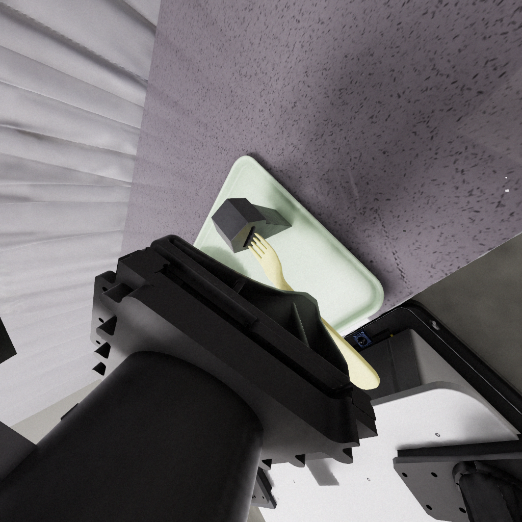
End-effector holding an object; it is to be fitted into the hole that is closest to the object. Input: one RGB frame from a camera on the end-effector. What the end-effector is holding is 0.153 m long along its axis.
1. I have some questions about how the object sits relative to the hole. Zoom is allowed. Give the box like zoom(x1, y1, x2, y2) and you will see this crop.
zoom(210, 200, 310, 300)
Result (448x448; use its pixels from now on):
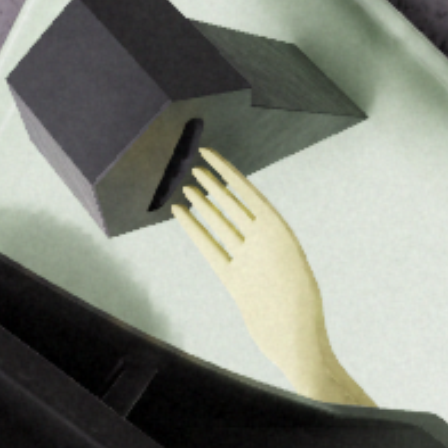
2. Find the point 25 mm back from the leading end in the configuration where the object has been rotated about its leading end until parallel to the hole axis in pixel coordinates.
(257, 254)
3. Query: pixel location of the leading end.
(189, 177)
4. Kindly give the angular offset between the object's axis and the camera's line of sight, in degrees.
64
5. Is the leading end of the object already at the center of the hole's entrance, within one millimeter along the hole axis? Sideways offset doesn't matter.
Yes
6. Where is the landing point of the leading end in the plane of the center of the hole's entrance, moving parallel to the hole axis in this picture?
(188, 175)
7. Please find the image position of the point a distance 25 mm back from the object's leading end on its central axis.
(258, 254)
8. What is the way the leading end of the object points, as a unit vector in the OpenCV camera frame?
[-0.62, -0.72, 0.33]
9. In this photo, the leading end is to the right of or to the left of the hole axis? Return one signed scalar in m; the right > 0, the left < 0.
0.0003
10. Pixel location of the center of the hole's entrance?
(178, 165)
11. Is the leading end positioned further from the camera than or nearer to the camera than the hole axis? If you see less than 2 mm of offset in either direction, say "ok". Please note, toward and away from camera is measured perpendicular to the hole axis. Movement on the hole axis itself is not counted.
Further
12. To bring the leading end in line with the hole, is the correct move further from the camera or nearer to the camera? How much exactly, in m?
0.0067 m nearer
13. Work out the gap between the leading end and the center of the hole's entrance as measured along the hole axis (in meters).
0.0007
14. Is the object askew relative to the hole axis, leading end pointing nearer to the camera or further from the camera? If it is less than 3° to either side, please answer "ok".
ok
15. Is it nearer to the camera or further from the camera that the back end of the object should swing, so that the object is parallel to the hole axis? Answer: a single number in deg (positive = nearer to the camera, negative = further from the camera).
0
